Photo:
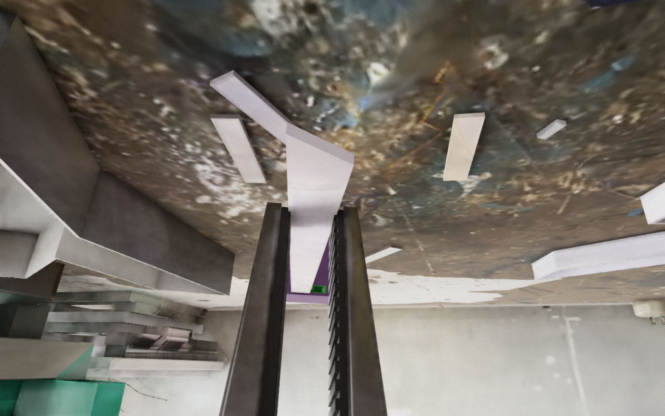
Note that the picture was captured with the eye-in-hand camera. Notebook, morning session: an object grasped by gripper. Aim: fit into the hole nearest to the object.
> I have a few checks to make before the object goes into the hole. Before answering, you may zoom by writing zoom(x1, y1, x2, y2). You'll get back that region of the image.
zoom(260, 220, 360, 320)
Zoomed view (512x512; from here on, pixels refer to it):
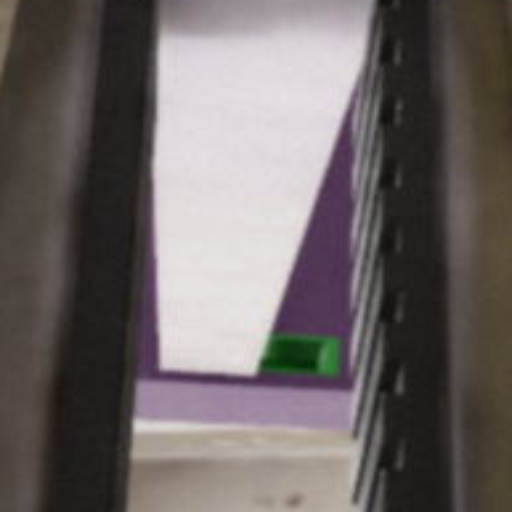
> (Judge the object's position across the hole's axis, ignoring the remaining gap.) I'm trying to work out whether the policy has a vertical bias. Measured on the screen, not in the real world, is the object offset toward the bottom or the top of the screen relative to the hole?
Bottom
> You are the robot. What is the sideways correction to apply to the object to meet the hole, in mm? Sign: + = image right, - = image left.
+10.5 mm
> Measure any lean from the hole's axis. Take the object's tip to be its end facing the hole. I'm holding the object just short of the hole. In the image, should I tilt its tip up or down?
Down
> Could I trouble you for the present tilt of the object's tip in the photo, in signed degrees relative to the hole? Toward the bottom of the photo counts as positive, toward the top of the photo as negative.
-3°
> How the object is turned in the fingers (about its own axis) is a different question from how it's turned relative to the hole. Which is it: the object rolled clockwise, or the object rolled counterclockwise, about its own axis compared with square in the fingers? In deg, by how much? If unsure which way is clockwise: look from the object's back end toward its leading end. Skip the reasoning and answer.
Clockwise, 1°
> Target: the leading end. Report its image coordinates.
(208, 363)
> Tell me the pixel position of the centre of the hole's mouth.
(272, 353)
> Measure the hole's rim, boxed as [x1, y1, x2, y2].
[218, 335, 326, 371]
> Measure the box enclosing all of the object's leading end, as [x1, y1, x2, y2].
[160, 352, 256, 375]
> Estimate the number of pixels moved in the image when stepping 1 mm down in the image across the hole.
6.2
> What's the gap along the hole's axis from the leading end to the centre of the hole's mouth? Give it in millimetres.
Hard to tell from nearly end-on: roughly 0 to 16 mm. A look from the side would help.
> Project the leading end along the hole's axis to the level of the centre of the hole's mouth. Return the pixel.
(207, 369)
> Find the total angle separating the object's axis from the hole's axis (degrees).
3°
